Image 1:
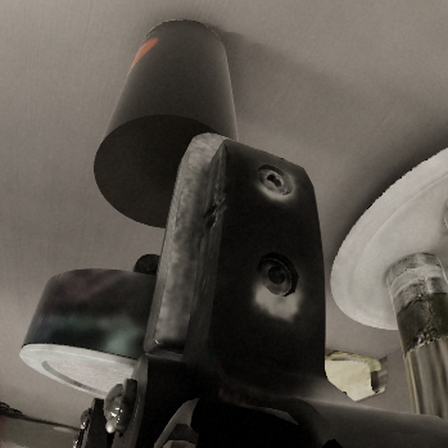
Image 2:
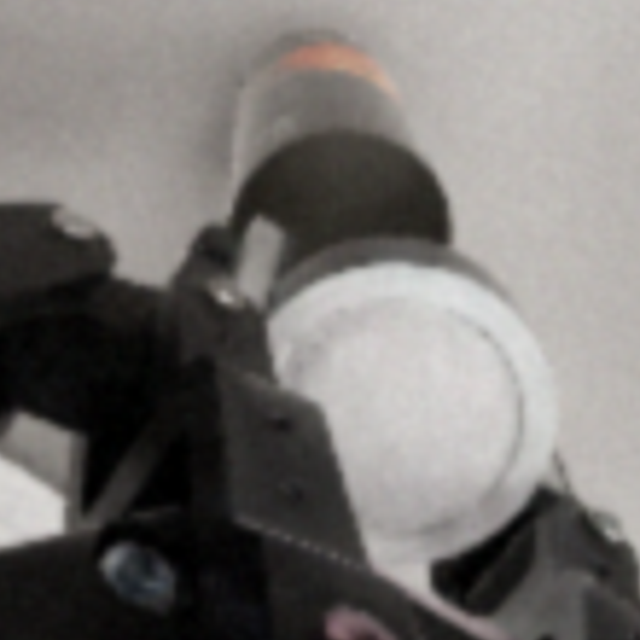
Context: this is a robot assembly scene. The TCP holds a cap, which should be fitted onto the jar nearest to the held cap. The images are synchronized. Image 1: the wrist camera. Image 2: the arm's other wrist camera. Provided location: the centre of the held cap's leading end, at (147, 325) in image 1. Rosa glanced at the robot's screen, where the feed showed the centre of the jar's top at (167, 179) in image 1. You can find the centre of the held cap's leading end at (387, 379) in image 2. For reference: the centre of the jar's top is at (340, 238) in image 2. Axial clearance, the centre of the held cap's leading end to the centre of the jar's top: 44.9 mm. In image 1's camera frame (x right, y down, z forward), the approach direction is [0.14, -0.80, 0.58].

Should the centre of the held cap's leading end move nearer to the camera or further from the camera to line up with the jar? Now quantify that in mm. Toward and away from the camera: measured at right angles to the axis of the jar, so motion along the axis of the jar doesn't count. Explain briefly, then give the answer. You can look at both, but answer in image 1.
Image 1: leading end at (147, 325), jar at (167, 179)
Image 2: leading end at (387, 379), jar at (340, 238)
Let g be the gap along the axis, d the offset away from image 1's camera, and s the offset to the right in image 1
s ≈ 0.2 mm
In image 1 it looks 26.7 mm out along the axis: 0.65 g + 0.76 d = 26.7
In image 2 it looks 19.9 mm out along the axis: 0.4 g - 0.49 d + 0.77 s = 19.9
Solving: g = 45.1 mm, d = -3.5 mm
Final answer: Further, 3.5 mm

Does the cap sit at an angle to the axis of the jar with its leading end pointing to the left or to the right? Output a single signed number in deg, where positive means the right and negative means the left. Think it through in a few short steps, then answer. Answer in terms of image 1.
Leading end at (147, 325)
10 mm back along its center line: (134, 377)
If it were straight, that would be at (140, 376)
The difference has a component of 5.4 px to the left
At about 5.74 px/mm, that's 5.4 / 5.74 = 0.9 mm
Its back end leans asin(0.9 / 10) = 5° that way, so its leading end points to the right
Final answer: 5

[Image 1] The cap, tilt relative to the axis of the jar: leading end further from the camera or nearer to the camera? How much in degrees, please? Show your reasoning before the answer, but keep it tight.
If it were straight, the cap would be seen about 64° from end-on
It's seen about 71° from end-on
Its back end leans 71 - 64 = 7° further from the camera, so its leading end points nearer to the camera
Final answer: Nearer, 7°
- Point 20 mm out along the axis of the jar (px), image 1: (159, 235)
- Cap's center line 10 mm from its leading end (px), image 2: (392, 412)
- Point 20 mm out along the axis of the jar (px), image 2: (349, 288)
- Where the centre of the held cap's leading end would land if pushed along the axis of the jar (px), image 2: (358, 246)
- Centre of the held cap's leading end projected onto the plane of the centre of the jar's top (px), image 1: (169, 169)
